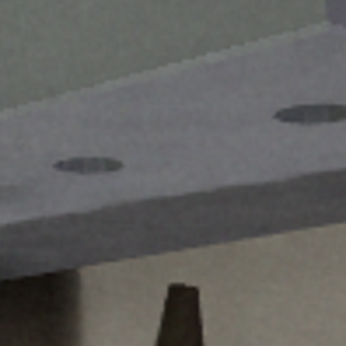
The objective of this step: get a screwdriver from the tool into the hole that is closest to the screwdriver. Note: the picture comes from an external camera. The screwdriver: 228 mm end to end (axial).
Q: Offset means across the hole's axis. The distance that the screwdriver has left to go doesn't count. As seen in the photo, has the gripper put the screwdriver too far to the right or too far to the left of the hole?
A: It has put it too far to the right.

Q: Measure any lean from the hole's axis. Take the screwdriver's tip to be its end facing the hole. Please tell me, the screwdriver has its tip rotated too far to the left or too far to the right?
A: Too far to the right.

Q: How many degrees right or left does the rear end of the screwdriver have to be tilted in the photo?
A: 9° right.

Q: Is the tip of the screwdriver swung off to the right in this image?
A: Yes.
